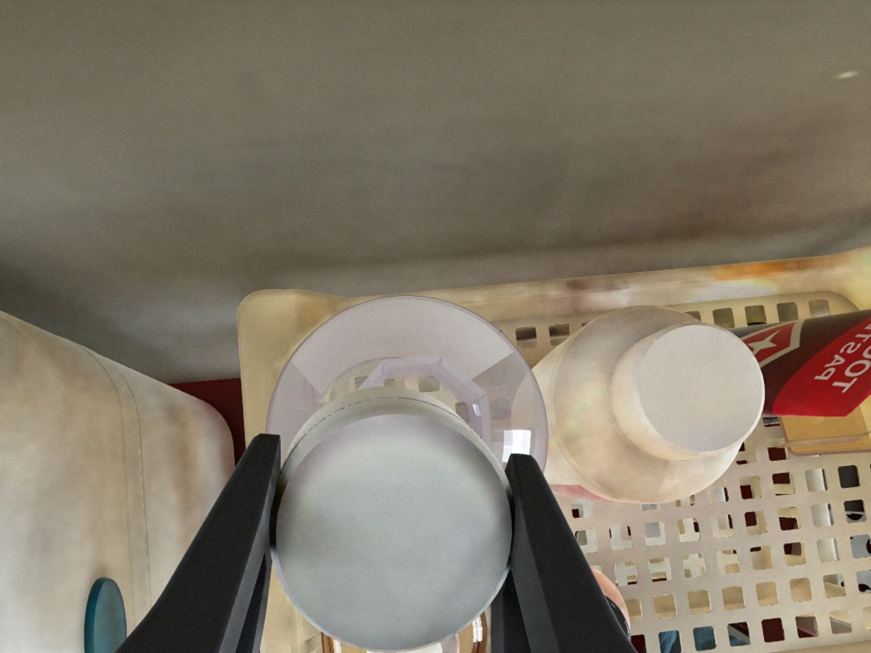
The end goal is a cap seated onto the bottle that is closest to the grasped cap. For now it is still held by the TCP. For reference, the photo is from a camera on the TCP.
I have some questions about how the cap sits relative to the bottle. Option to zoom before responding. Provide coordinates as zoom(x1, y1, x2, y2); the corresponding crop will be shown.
zoom(190, 213, 630, 653)
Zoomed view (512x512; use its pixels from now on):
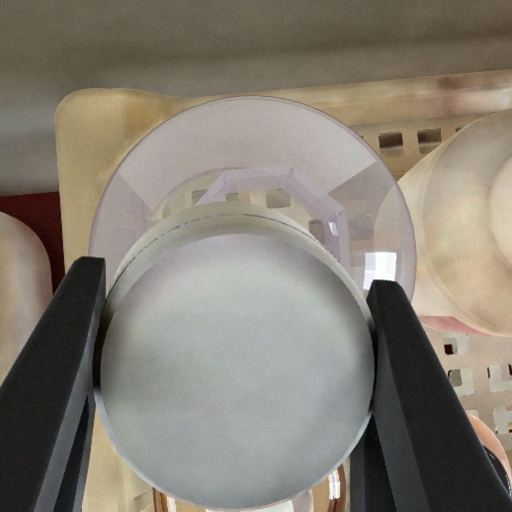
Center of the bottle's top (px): (266, 250)
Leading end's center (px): (227, 323)
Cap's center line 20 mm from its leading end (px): (234, 357)
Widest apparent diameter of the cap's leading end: 247 px
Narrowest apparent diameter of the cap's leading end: 242 px
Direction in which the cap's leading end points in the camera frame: [-0.10, 0.00, 1.00]

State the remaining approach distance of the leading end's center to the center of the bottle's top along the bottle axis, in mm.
Hard to tell from nearly end-on: probably 5 to 22 mm. A side view would help.
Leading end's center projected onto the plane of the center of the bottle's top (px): (226, 322)
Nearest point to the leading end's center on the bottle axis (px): (272, 242)

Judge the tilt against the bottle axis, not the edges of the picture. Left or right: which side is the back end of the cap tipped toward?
Right

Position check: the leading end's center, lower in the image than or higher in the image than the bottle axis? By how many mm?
Lower, 11 mm

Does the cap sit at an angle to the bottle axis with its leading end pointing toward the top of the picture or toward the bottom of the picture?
Up

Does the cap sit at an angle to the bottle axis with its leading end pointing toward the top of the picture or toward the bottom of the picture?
Up
